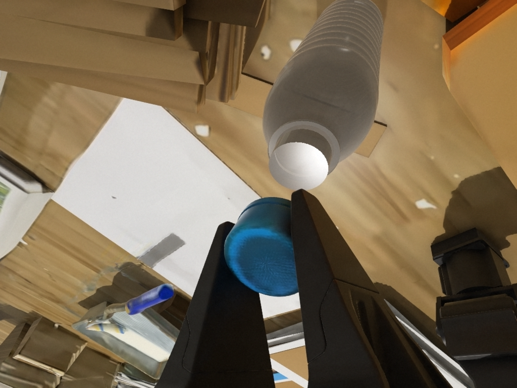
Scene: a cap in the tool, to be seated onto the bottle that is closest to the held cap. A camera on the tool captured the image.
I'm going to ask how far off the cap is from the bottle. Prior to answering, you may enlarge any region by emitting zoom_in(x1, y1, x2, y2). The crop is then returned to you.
zoom_in(180, 130, 370, 320)
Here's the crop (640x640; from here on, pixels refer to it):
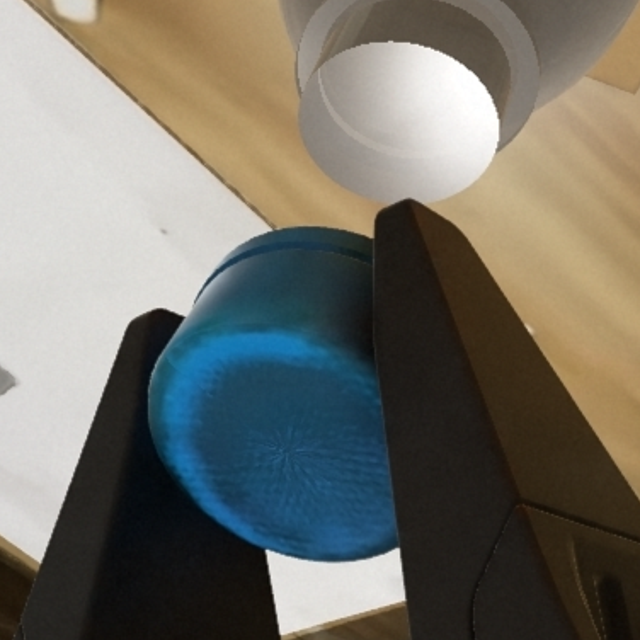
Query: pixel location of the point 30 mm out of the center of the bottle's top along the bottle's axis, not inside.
(354, 289)
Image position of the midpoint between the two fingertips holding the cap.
(280, 279)
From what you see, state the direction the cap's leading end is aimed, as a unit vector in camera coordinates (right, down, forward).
[0.33, -0.49, 0.81]
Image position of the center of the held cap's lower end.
(335, 353)
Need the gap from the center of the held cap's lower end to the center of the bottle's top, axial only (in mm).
35.8 mm
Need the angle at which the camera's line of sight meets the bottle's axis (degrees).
37 degrees
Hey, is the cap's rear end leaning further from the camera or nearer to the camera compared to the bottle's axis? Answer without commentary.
nearer
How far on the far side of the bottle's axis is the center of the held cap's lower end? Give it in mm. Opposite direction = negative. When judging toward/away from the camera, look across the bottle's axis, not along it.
4.4
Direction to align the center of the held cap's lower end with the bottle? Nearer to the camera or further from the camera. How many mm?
nearer, 4.4 mm
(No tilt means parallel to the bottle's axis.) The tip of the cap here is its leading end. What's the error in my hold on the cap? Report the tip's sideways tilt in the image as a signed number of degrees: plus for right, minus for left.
7°
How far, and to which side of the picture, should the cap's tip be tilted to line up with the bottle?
7° to the left
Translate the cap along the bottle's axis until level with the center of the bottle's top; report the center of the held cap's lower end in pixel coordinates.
(387, 153)
